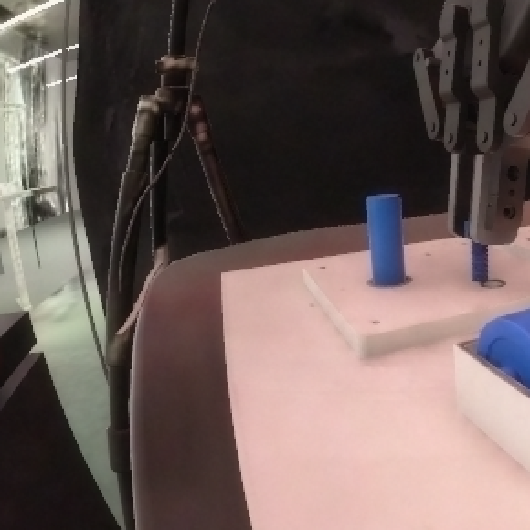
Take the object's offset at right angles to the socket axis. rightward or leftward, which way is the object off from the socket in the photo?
leftward
